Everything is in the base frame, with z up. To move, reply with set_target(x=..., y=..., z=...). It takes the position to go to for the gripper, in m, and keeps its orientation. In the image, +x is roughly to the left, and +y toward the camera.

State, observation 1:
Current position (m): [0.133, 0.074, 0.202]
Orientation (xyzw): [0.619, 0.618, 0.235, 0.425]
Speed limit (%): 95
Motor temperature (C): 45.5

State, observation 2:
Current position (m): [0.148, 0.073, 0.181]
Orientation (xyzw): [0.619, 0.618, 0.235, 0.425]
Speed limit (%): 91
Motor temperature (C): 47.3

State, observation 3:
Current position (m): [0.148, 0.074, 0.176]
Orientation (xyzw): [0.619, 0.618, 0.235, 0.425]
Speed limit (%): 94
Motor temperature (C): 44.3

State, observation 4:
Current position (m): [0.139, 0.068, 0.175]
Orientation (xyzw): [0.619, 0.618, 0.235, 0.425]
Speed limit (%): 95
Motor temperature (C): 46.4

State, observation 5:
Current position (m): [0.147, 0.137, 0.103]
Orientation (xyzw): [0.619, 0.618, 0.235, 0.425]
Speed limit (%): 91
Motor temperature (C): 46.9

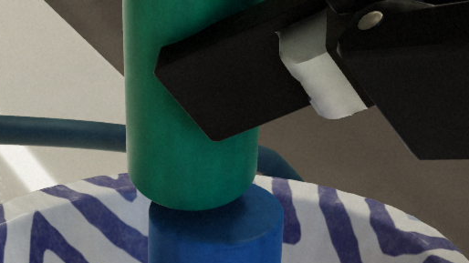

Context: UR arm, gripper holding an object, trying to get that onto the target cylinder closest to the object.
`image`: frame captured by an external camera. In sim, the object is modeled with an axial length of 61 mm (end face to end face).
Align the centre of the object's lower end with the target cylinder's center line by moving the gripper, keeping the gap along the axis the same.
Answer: set_target(x=0.142, y=0.144, z=0.103)

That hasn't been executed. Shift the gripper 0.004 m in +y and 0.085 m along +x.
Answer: set_target(x=0.232, y=0.141, z=0.103)
